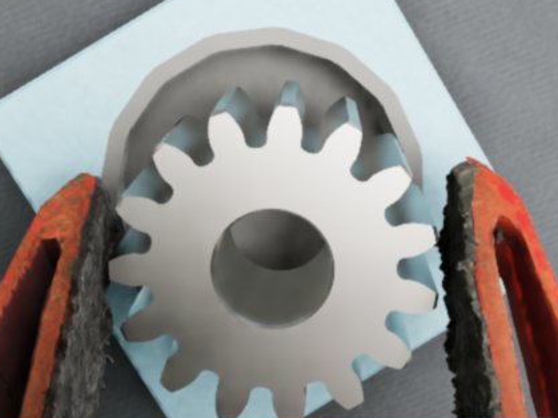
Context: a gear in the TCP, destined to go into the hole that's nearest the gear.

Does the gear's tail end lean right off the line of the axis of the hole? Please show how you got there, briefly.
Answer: Leading end at (280, 221)
20 mm back along its center line: (274, 258)
If it were straight, that would be at (291, 251)
The difference has a component of 17.1 px left
At about 7.62 px/mm, that's 17.1 / 7.62 = 2.2 mm
Its tail end leans asin(2.2 / 20) = 6° that way, so its leading end points right
So: No
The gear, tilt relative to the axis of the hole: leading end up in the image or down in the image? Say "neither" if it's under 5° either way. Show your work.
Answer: Leading end at (280, 221)
20 mm back along its center line: (274, 258)
If it were straight, that would be at (291, 251)
The difference has a component of 6.6 px down in the image
At about 7.52 px/mm, that's 6.6 / 7.52 = 0.9 mm
Its tail end leans asin(0.9 / 20) = 3° that way, so its leading end points up in the image
So: neither
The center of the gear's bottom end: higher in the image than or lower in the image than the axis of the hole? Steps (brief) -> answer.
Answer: Leading end at (280, 221), hole at (263, 190)
Gap along the axis ≈ 6.5 mm
Pushed straight in, it lands at (276, 212)
Its miss has a component of 22.9 px down in the image
Scale that way ≈ 6.36 px/mm
Offset = 22.9 / 6.36 = 3.6 mm
So: Lower
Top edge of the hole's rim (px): (263, 44)
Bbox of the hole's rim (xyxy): [118, 46, 405, 332]
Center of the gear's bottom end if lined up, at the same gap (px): (266, 197)
